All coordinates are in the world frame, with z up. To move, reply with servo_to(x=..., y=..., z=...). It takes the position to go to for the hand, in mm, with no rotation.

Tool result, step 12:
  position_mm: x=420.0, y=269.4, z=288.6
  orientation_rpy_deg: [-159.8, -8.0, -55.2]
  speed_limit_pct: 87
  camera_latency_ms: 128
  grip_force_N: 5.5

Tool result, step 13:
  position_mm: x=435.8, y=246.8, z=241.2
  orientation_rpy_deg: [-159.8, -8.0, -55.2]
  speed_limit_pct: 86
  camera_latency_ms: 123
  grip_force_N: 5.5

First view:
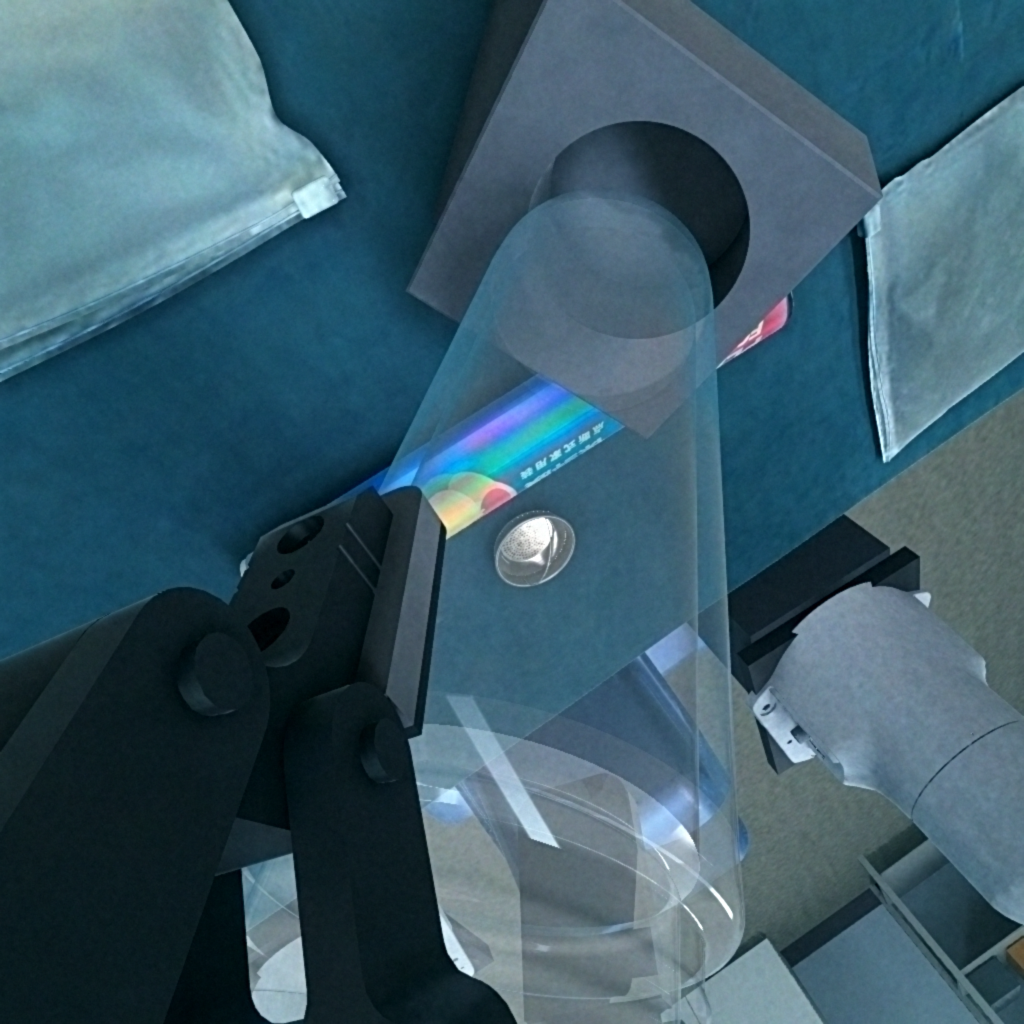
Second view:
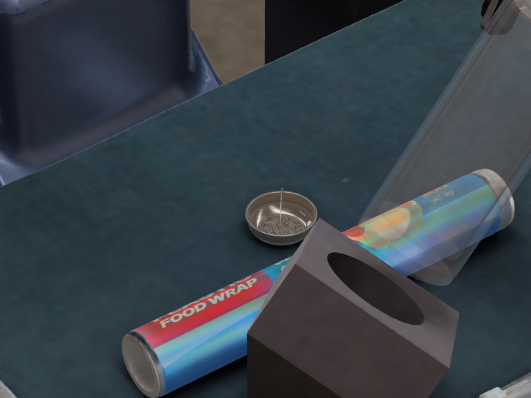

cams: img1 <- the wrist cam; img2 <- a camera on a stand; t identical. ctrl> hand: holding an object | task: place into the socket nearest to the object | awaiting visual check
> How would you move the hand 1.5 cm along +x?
servo_to(x=450.8, y=246.8, z=241.2)
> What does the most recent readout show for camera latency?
123 ms
